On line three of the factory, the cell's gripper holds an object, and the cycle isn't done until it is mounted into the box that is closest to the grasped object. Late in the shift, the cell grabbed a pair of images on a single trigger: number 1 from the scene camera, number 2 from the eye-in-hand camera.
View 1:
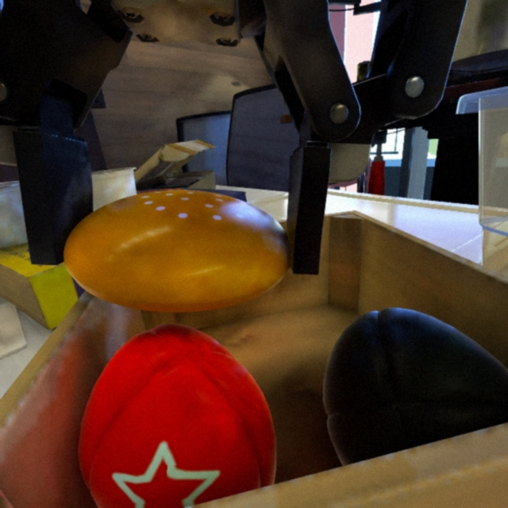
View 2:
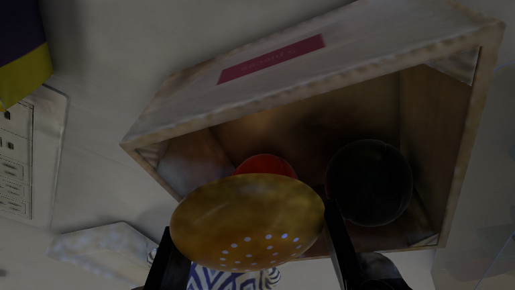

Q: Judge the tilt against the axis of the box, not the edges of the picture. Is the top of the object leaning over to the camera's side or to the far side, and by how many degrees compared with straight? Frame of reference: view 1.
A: To the camera's side, 4.2 degrees.
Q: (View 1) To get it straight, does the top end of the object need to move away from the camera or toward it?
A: Away
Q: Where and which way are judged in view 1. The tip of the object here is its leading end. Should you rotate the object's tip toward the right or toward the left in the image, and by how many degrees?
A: Toward the right, 9.5°
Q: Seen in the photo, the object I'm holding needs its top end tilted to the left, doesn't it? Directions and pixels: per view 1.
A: Yes
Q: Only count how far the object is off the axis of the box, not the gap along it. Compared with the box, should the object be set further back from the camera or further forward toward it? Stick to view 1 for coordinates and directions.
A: Further forward
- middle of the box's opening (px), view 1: (275, 276)
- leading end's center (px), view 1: (188, 253)
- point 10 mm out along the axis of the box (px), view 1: (273, 249)
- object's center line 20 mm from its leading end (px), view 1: (188, 197)
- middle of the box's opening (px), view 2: (310, 204)
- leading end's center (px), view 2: (249, 218)
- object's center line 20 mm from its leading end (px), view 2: (253, 260)
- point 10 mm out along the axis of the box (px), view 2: (312, 222)
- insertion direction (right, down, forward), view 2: [0.07, -0.67, 0.74]
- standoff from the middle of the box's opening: 9 mm
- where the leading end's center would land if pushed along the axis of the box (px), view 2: (250, 202)
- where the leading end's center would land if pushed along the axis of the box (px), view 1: (192, 276)
